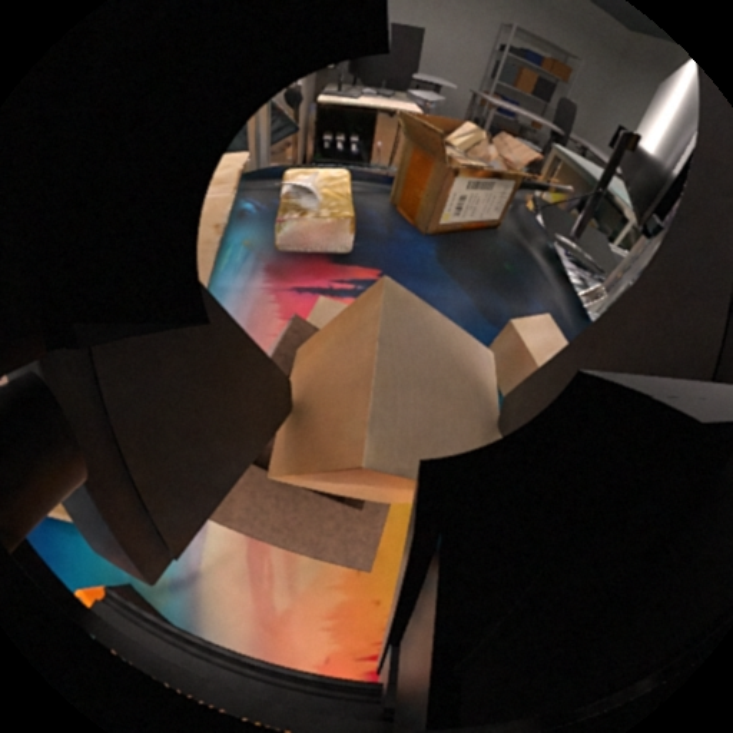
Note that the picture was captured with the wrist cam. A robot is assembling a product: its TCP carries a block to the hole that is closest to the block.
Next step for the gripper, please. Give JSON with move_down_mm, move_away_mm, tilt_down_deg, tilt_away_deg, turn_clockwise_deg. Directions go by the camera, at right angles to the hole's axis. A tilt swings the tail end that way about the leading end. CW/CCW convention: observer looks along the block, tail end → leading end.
{"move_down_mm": -0.2, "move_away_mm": -0.1, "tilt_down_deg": 0, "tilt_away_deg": -4, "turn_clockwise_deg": 10}

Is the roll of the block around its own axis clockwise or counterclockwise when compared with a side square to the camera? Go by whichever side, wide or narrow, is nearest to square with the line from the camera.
Clockwise
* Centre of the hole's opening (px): (329, 433)
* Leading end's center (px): (342, 429)
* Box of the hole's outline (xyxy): [248, 353, 391, 511]
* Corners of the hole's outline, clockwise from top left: (299, 353), (391, 409), (362, 511), (248, 462)
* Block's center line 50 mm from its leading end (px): (428, 400)
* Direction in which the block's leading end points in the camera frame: [-0.60, 0.34, 0.72]
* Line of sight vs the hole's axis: 28°
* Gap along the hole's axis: 12 mm
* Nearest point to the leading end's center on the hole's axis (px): (342, 429)
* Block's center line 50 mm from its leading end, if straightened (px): (420, 403)
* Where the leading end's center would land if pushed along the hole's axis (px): (329, 433)
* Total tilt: 4°
